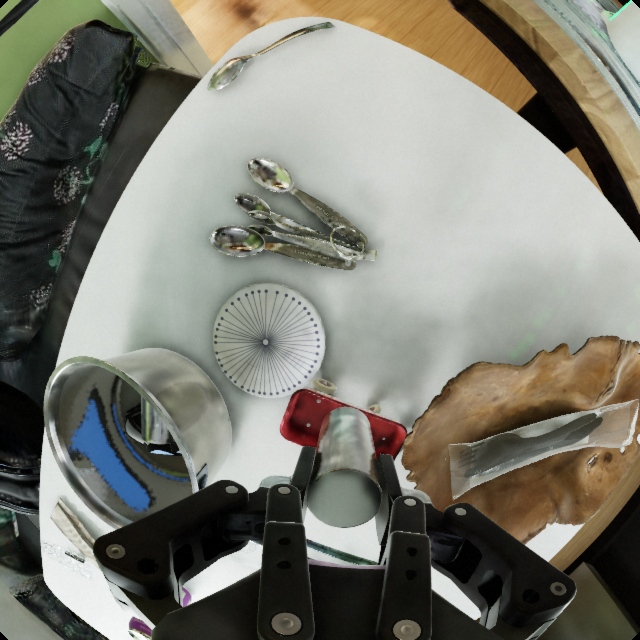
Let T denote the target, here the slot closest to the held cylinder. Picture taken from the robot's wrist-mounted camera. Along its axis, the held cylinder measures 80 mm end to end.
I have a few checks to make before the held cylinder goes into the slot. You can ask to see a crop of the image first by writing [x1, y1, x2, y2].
[200, 300, 530, 630]
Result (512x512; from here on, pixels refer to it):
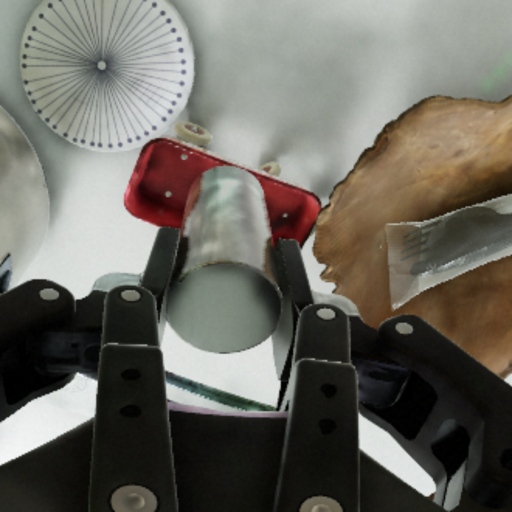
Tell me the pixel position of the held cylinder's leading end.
(226, 200)
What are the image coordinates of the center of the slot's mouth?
(222, 208)
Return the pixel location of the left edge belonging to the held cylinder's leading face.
(187, 199)
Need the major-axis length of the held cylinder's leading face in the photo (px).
77 px
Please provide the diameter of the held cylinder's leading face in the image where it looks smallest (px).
69 px
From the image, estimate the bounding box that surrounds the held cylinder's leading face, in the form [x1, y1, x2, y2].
[187, 165, 264, 234]
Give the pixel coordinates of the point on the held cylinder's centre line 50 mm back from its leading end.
(225, 258)
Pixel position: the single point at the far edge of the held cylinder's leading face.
(225, 234)
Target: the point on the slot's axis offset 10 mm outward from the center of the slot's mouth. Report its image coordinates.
(222, 216)
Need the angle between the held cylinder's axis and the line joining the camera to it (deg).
22.5°
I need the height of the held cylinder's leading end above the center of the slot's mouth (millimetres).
38 mm
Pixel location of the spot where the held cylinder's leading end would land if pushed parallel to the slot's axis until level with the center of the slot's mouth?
(226, 168)
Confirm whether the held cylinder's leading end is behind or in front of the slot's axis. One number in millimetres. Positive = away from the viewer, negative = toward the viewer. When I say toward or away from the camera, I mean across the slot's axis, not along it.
-22
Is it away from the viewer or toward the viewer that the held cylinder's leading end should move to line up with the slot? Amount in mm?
Away, 22 mm
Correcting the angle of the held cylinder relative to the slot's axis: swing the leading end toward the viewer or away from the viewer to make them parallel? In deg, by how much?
Toward, 2.8°
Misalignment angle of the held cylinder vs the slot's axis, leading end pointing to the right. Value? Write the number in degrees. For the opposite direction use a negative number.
-0.1
